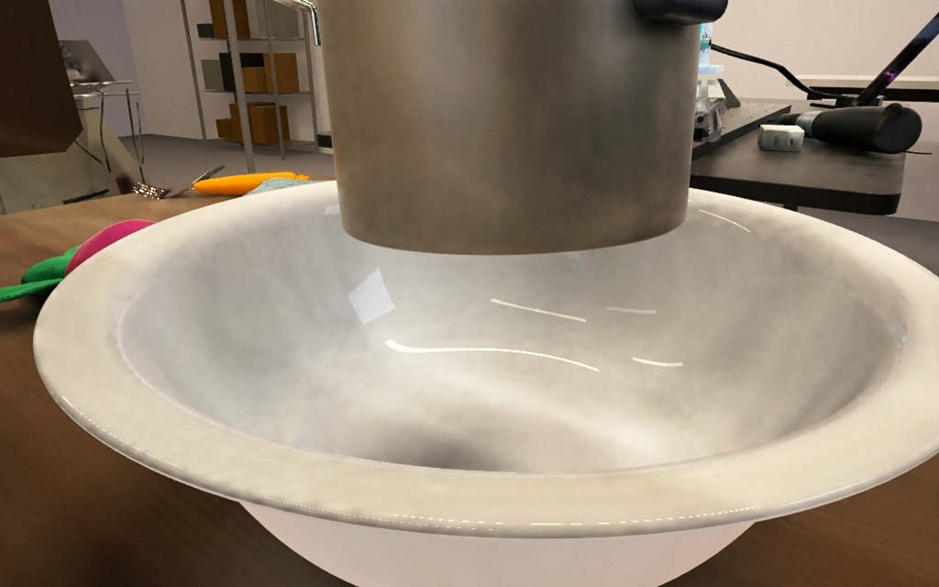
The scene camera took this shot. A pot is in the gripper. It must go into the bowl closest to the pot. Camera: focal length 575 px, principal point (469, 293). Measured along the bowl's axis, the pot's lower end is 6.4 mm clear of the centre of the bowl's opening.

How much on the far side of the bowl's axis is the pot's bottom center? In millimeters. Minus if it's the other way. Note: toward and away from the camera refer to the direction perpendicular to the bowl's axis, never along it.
0.7
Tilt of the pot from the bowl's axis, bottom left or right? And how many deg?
Right, 3 degrees
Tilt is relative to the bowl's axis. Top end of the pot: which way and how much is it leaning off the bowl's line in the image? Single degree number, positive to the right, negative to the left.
-3°
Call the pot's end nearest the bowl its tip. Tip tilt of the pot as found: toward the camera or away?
As found, the tip is tilted 5° toward the camera.
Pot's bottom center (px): (510, 218)
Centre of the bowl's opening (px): (495, 241)
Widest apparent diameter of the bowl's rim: 844 px
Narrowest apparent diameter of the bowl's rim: 300 px
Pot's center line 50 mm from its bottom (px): (506, 16)
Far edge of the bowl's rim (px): (499, 174)
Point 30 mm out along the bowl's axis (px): (498, 128)
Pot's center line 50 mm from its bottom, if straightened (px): (516, 14)
